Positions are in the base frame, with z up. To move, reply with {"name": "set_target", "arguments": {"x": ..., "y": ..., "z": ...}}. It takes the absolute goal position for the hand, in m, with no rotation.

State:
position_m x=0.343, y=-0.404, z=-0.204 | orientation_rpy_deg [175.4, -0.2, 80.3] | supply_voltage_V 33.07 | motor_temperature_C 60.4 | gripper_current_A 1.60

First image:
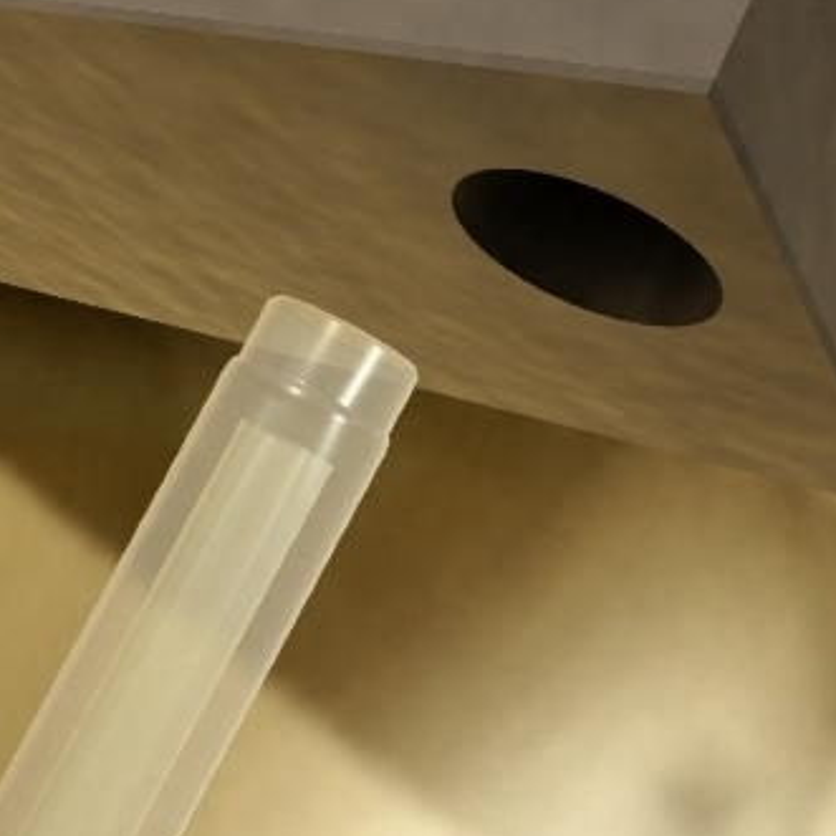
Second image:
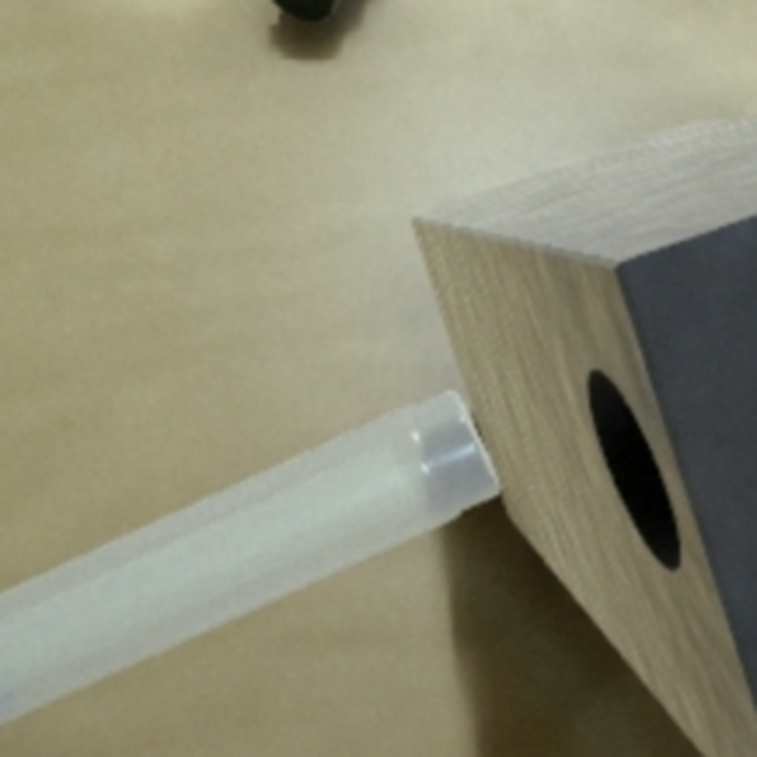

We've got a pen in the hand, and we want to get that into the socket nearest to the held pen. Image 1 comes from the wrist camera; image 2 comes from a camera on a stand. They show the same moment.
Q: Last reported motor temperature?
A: 60.4 C
